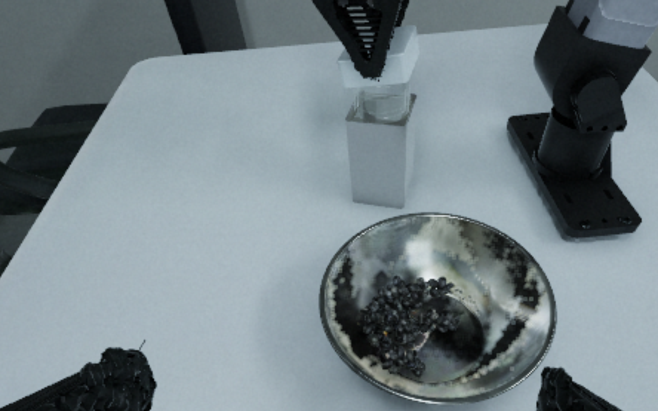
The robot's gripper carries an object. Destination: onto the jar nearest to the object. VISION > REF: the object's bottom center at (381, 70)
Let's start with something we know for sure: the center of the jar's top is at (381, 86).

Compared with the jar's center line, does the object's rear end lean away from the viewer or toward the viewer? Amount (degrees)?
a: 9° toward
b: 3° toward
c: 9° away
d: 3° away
d
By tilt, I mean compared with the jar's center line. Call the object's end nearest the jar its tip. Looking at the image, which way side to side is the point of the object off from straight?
Right
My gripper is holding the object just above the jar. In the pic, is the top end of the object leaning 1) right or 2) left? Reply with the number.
2
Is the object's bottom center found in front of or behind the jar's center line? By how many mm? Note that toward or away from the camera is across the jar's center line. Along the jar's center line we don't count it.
Unclear from this view: probably between 3 mm in front and 9 mm behind. A closer look or another angle would help.
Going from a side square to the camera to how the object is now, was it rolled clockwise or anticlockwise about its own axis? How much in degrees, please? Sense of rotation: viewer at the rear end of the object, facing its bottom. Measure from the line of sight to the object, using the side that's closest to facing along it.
Clockwise, 17°
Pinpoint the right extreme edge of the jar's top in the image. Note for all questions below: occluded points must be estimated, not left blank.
(409, 85)
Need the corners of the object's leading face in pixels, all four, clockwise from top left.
(359, 58), (419, 52), (407, 83), (342, 88)
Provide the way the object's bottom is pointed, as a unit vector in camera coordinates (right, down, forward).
[0.22, 0.67, 0.71]
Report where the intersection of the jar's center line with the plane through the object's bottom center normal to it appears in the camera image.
(381, 71)
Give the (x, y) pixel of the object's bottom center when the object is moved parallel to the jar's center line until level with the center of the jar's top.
(382, 84)
